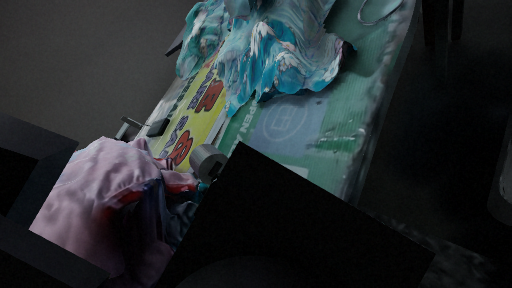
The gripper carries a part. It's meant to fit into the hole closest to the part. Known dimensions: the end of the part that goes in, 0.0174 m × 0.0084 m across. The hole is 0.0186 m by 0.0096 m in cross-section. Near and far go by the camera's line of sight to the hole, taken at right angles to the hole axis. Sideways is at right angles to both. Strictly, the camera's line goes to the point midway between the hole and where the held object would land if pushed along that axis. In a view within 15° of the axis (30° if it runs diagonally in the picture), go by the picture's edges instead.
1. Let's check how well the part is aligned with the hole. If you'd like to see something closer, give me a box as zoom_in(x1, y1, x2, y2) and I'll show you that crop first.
zoom_in(160, 120, 260, 220)
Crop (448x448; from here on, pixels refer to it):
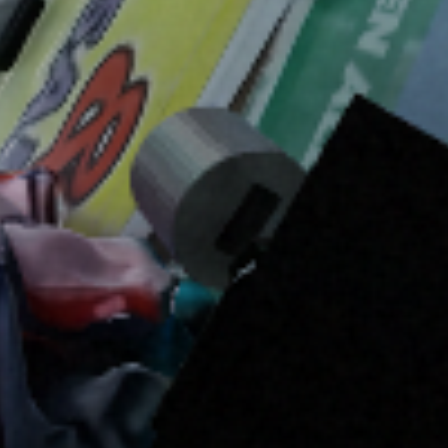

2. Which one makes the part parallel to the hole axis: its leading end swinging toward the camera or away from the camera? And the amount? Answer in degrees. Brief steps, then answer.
Leading end at x=247, y=259
10 mm back along its center line: x=264, y=278
If it were straight, that would be at x=264, y=278
The difference has a component of 0.4 px away from the camera
At about 3.38 px/mm, that's 0.4 / 3.38 = 0.1 mm
Its rear end leans asin(0.1 / 10) = 1° that way, so its leading end points toward the camera
Answer: Away, 1 degree

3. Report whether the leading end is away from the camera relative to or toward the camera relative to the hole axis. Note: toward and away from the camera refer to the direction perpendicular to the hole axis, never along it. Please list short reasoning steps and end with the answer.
Leading end at x=247, y=259, hole at x=248, y=221
Gap along the axis ≈ 3.5 mm
Pushed straight in, it lands at x=242, y=253
Its miss has a component of 19.4 px away from the camera
Scale that way ≈ 3.34 px/mm
Offset = 19.4 / 3.34 = 5.8 mm
Answer: Away

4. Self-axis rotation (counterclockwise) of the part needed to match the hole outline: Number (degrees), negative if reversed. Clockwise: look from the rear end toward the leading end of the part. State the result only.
-3

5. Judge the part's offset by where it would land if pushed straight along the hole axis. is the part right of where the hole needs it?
no

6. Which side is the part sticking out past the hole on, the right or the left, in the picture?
left

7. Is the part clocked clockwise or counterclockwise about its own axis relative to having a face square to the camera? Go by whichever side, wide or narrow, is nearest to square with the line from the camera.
Counterclockwise
